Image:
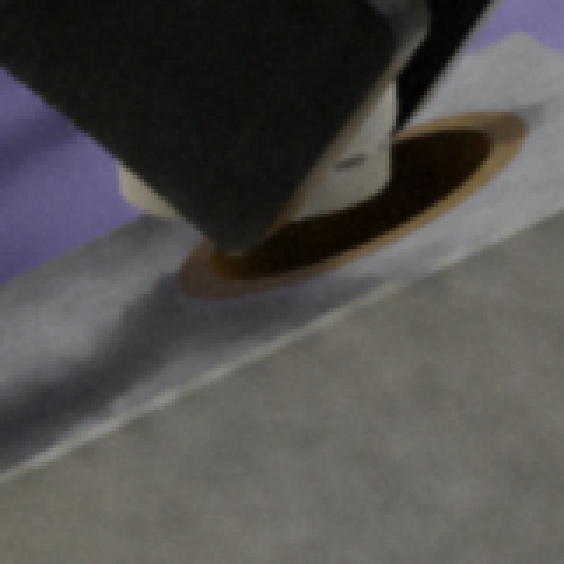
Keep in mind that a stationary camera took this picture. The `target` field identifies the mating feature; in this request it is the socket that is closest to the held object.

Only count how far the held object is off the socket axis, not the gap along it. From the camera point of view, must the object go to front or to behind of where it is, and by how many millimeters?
To behind, 3.2 mm

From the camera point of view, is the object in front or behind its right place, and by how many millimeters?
In front, 3.2 mm

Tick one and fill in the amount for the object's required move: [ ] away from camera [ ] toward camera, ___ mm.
Away from camera, 3.2 mm

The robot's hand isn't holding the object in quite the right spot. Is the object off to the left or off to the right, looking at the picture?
It's off to the left.

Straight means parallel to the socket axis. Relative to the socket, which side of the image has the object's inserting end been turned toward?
Left

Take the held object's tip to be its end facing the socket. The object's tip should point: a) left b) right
b

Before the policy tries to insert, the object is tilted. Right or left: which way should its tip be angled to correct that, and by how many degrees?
Right, 21 degrees

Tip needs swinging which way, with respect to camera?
Toward the camera.
